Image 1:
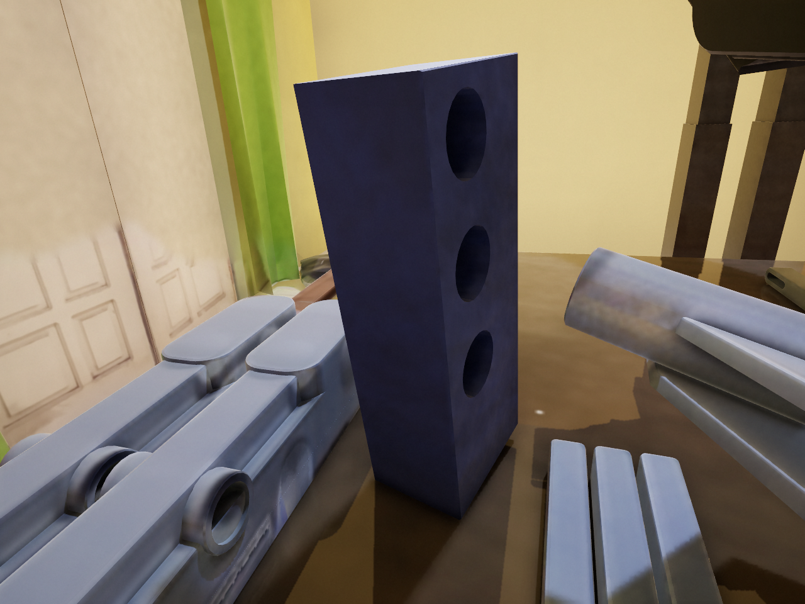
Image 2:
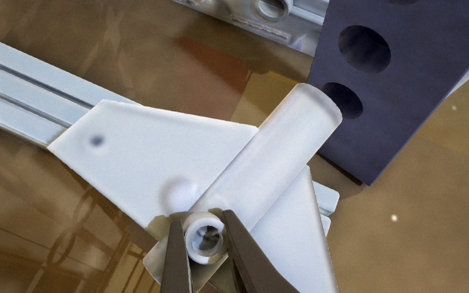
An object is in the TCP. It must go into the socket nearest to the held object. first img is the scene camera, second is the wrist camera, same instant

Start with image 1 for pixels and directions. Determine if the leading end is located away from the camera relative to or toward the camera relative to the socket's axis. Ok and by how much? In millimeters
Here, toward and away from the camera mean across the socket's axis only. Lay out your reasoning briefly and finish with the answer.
Image 1: leading end at (581, 286), socket at (473, 263)
Image 2: leading end at (319, 102), socket at (363, 50)
Let g be the gap along the axis, d the offset away from image 1's camera, and s the offset downward in image 1
s ≈ 1.8 mm
In image 1 it looks 29.8 mm out along the axis: 0.91 g + 0.41 d = 29.8
In image 2 it looks 0.3 mm across the axis (right is positive): 0.97 d - 0.25 s = 0.3
Solving: g = 32.4 mm, d = 0.8 mm
So: Away, 0.8 mm

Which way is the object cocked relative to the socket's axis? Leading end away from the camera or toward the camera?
Toward

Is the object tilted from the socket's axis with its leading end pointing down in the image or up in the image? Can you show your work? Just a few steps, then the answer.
Leading end at (581, 286)
30 mm back along its center line: (701, 330)
If it were straight, that would be at (710, 305)
The difference has a component of 26.4 px down in the image
At about 4.13 px/mm, that's 26.4 / 4.13 = 6.4 mm
Its back end leans asin(6.4 / 30) = 12° that way, so its leading end points up in the image
So: Up

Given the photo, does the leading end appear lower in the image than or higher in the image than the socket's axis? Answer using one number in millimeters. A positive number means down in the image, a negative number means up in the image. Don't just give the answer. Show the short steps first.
Leading end at (581, 286), socket at (473, 263)
Gap along the axis ≈ 32.4 mm
Pushed straight in, it lands at (474, 269)
Its miss has a component of 5.8 px down in the image
Scale that way ≈ 3.23 px/mm
Offset = 5.8 / 3.23 = 1.8 mm
So: +1.8
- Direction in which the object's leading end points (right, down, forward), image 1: [-0.81, -0.38, 0.45]
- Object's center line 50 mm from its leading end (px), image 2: (236, 199)
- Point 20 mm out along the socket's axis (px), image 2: (337, 80)
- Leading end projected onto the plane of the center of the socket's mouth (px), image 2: (361, 53)
